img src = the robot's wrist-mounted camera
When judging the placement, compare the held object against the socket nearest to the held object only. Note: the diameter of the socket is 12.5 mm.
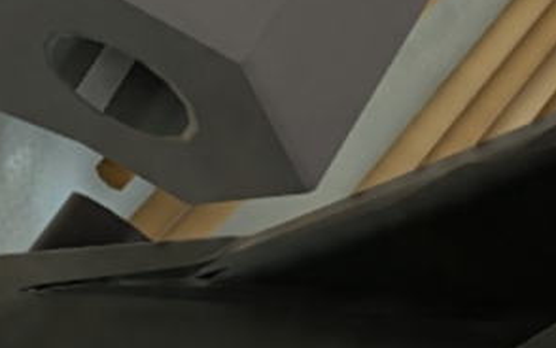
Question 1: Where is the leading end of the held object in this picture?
[129, 236]
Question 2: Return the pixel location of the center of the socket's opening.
[119, 87]
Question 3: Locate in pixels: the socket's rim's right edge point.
[188, 130]
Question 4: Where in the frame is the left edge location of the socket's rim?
[51, 44]
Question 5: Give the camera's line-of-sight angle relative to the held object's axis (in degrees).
82°
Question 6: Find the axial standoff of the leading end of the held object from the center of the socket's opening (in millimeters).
13.2 mm
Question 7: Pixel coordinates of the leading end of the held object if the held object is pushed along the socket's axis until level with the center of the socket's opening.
[218, 94]
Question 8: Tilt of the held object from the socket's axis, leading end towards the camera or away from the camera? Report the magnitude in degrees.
Towards, 12°
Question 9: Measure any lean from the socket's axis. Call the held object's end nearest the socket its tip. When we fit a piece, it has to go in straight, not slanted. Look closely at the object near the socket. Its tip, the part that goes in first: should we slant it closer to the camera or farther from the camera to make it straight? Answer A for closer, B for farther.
B
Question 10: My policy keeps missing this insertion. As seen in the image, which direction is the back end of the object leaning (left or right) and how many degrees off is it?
Left, 5 degrees
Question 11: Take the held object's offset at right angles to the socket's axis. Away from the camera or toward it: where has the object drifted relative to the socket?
Toward it
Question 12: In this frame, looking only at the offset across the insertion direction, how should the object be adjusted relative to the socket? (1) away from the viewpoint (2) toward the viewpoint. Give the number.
1
